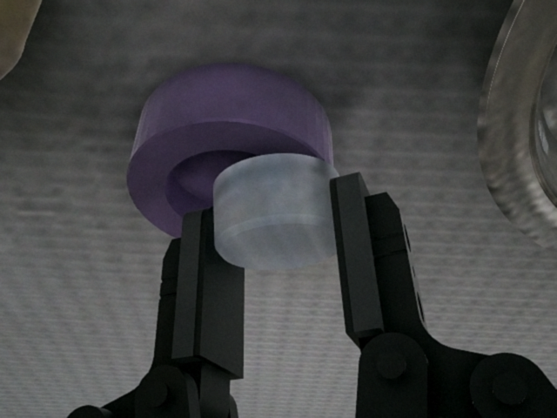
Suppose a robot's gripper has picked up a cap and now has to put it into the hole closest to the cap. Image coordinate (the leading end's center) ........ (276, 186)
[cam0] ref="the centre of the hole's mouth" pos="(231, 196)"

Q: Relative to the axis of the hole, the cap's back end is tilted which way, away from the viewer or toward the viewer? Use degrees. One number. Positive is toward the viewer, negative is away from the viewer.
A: -12

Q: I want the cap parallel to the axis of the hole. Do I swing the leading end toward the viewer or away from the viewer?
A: Away

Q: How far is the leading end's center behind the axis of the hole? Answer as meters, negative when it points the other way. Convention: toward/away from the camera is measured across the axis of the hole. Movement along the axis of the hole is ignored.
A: -0.0089

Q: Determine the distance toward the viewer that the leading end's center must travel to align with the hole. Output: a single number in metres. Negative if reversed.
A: -0.0089

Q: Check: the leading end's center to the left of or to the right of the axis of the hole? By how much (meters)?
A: Right, 0.0114 m

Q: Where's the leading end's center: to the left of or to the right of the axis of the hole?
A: Right

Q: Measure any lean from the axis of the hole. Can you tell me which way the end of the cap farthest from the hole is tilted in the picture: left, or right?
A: Right

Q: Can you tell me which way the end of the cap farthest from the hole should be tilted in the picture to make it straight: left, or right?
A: Left

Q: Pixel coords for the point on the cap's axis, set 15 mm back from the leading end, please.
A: (281, 242)

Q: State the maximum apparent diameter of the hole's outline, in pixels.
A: 133 px

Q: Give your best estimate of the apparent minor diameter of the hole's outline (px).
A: 83 px

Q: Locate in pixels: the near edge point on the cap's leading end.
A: (282, 153)

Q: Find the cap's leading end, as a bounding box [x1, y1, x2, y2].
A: [213, 153, 339, 214]

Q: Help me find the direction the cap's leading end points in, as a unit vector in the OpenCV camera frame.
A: [-0.08, -0.90, 0.43]

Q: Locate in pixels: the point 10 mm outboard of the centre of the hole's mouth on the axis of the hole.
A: (228, 226)

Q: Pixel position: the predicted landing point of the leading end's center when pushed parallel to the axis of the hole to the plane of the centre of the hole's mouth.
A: (276, 176)

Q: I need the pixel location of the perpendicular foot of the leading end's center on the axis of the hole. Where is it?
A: (230, 206)
